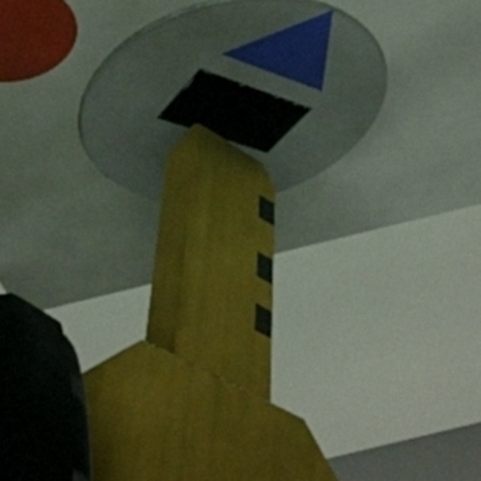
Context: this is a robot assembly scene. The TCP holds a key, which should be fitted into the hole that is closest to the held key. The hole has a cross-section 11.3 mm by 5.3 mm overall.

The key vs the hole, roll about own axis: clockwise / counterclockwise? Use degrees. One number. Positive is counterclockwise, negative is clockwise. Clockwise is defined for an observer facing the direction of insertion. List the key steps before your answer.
Across its leading end, its midline runs from (186, 123) to (259, 169)
Matched to the hole, that would run from (182, 126) to (262, 166)
So it's rolled about 6° clockwise
So: -6
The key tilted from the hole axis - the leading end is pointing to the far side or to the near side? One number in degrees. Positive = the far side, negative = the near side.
4
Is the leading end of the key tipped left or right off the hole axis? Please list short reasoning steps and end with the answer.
Leading end at (223, 146)
20 mm back along its center line: (210, 342)
If it were straight, that would be at (269, 343)
The difference has a component of 57.0 px left
At about 12.79 px/mm, that's 57.0 / 12.79 = 4.5 mm
Its back end leans asin(4.5 / 20) = 13° that way, so its leading end points right
So: right
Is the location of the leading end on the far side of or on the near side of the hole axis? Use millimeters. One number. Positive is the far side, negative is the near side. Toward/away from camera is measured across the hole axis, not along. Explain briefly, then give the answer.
Leading end at (223, 146), hole at (235, 112)
Gap along the axis ≈ 4.4 mm
Pushed straight in, it lands at (215, 111)
Its miss has a component of 6.2 px to the near side
Scale that way ≈ 6.76 px/mm
Offset = 6.2 / 6.76 = 0.9 mm
So: -0.9
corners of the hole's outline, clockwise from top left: (201, 74), (303, 110), (265, 147), (165, 115)
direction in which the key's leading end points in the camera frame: [0.08, -0.71, 0.70]
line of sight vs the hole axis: 50°
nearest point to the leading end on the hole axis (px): (244, 148)
